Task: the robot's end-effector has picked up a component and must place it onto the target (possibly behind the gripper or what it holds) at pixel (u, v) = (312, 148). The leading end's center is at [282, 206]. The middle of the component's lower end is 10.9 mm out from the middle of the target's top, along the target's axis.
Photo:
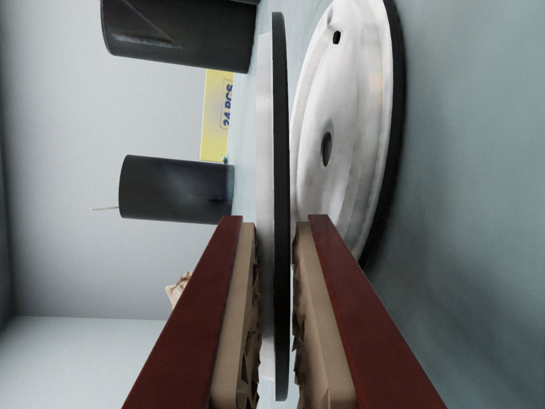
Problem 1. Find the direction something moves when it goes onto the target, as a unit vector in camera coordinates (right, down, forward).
[0.98, 0.08, 0.17]

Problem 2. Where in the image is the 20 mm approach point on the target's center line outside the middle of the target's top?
[249, 141]

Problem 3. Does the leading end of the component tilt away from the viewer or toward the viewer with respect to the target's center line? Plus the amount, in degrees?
9° toward

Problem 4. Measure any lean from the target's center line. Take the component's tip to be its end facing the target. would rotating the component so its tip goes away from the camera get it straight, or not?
yes

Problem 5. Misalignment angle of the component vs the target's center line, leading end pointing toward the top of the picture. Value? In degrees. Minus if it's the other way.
6

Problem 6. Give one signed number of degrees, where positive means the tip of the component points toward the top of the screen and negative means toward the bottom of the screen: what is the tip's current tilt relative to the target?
6

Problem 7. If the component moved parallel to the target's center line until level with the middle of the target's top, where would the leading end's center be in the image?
[321, 209]

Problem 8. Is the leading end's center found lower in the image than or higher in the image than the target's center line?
Lower

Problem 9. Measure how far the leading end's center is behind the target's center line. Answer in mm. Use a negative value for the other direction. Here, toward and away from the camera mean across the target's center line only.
-16.4

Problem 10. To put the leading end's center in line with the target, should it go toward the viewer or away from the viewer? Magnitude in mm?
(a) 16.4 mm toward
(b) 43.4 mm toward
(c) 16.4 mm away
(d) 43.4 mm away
c

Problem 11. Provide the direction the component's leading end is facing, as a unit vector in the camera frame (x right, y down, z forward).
[1.00, -0.01, 0.00]

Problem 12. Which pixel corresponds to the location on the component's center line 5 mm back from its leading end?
[264, 206]

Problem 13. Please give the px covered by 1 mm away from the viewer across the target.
0.8
